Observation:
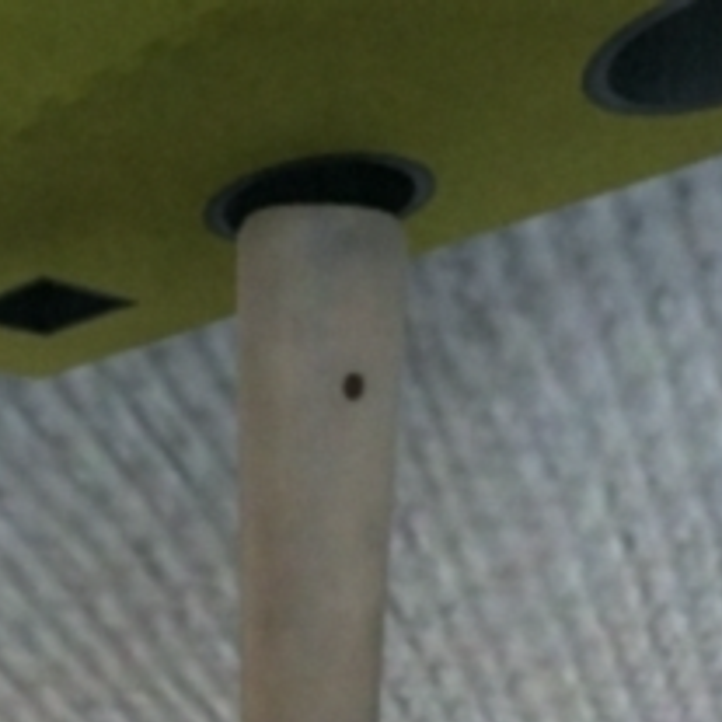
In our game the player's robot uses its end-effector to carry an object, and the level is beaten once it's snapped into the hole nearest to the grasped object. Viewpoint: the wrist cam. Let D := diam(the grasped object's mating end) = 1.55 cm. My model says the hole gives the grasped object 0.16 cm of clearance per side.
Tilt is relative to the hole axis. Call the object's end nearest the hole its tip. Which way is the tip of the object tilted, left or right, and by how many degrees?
Right, 7 degrees
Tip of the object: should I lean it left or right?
Left.
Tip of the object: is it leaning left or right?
Right.
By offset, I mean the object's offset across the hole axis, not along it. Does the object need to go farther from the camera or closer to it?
Farther from the camera, by 9.1 mm.
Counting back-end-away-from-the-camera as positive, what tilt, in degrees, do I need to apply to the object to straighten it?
-9 degrees
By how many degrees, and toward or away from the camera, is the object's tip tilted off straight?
9 degrees, toward the camera.
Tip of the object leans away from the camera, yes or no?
No
